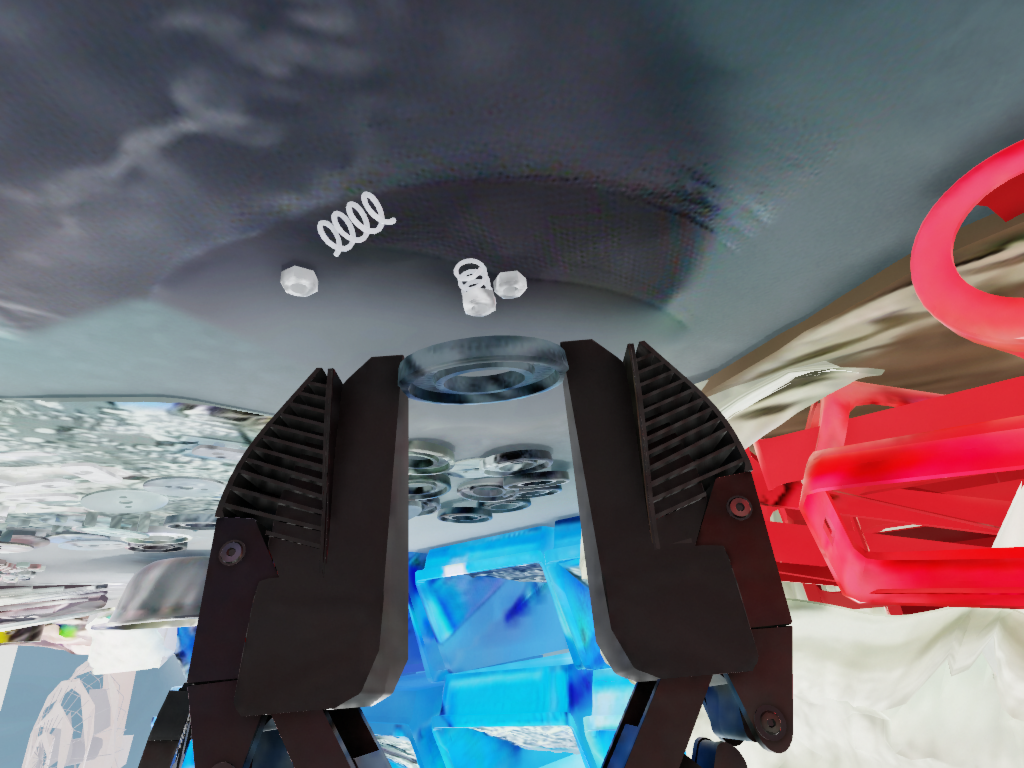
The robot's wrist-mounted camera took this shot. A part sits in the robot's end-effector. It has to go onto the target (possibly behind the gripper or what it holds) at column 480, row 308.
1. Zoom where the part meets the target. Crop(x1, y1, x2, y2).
crop(380, 260, 620, 500)
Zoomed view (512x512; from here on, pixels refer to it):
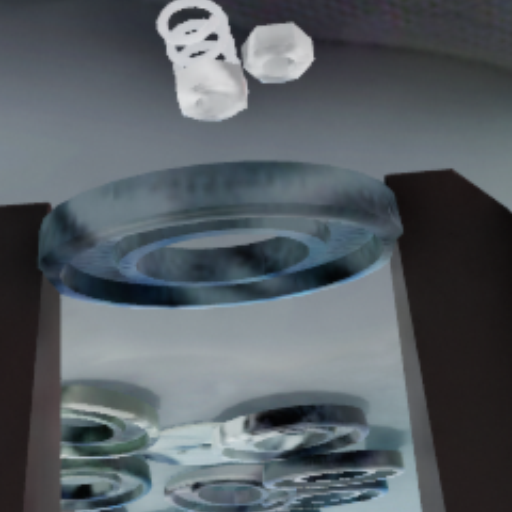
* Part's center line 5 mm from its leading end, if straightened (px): (222, 257)
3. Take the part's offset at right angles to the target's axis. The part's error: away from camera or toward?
Away from the camera.
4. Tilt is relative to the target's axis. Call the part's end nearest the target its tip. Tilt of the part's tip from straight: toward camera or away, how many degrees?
Toward, 9.9°
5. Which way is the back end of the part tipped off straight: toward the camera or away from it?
The back end is tipped away from the camera.
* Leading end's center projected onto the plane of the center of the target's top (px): (211, 113)
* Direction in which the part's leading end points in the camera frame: [-0.10, -0.96, 0.25]
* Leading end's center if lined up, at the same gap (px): (223, 215)
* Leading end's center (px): (220, 223)
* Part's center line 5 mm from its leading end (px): (223, 260)
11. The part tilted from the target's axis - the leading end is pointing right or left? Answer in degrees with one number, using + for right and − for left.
-0.8
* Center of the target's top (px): (214, 104)
